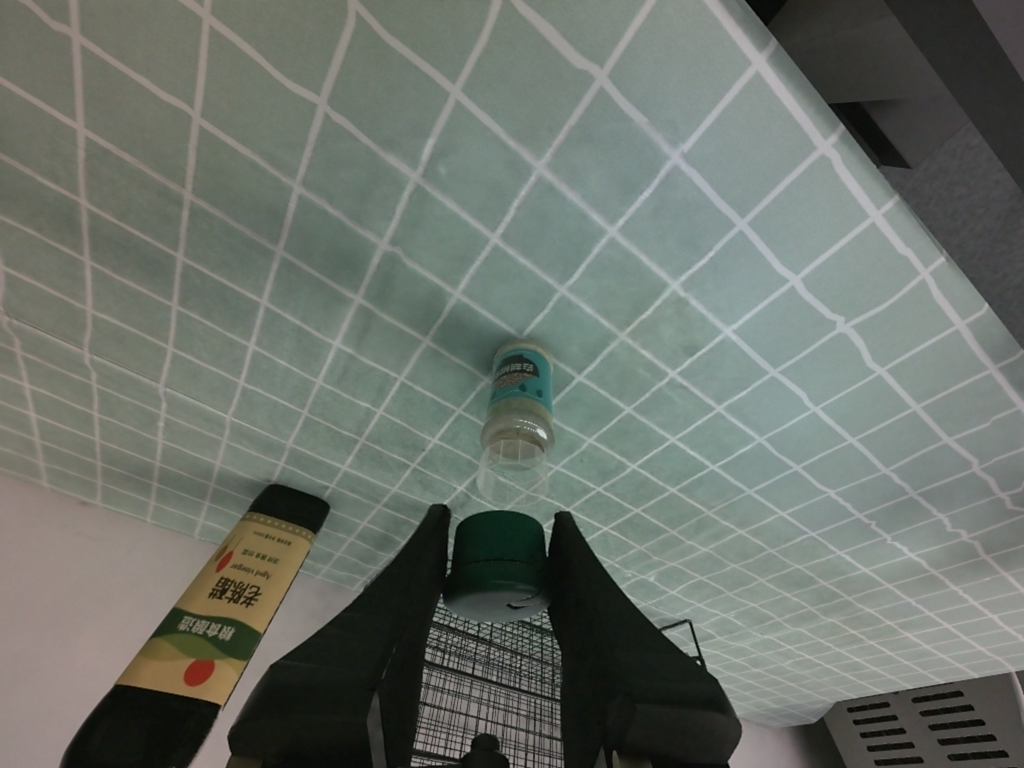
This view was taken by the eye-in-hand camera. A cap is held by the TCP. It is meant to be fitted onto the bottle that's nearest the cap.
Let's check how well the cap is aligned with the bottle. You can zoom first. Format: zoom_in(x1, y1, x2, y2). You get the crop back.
zoom_in(350, 370, 630, 650)
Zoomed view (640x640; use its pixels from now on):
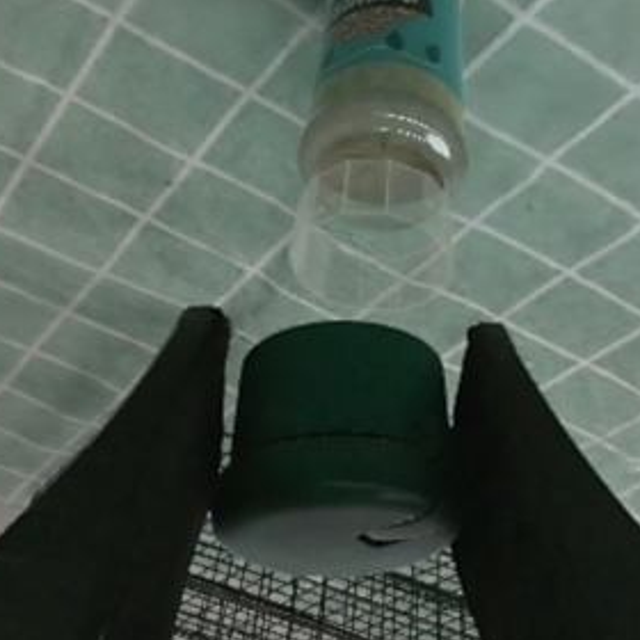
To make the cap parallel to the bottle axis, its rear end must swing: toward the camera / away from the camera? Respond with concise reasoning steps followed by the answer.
Leading end at [342, 372]
20 mm back along its center line: [340, 506]
If it were straight, that would be at [329, 502]
The difference has a component of 3.9 px away from the camera
At about 3.11 px/mm, that's 3.9 / 3.11 = 1.3 mm
Its rear end leans asin(1.3 / 20) = 4° that way, so its leading end points toward the camera
Final answer: toward
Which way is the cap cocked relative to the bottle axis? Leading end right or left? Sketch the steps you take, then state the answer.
Leading end at [342, 372]
20 mm back along its center line: [340, 506]
If it were straight, that would be at [329, 502]
The difference has a component of 11.5 px right
At about 6.92 px/mm, that's 11.5 / 6.92 = 1.7 mm
Its rear end leans asin(1.7 / 20) = 5° that way, so its leading end points left
Final answer: left
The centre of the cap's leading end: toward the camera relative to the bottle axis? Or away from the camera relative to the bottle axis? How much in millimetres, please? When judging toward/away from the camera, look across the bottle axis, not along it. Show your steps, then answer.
Leading end at [342, 372], bottle at [371, 265]
Gap along the axis ≈ 23.8 mm
Pushed straight on, it lands at [355, 254]
Its miss has a component of 9.7 px toward the camera
Scale that way ≈ 3.35 px/mm
Offset = 9.7 / 3.35 = 2.9 mm
Final answer: toward, 2.9 mm
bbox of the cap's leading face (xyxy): [241, 319, 444, 417]
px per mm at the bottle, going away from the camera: 3.3
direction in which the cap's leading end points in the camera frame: [-0.01, -0.65, 0.76]
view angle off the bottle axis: 53°
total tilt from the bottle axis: 6°
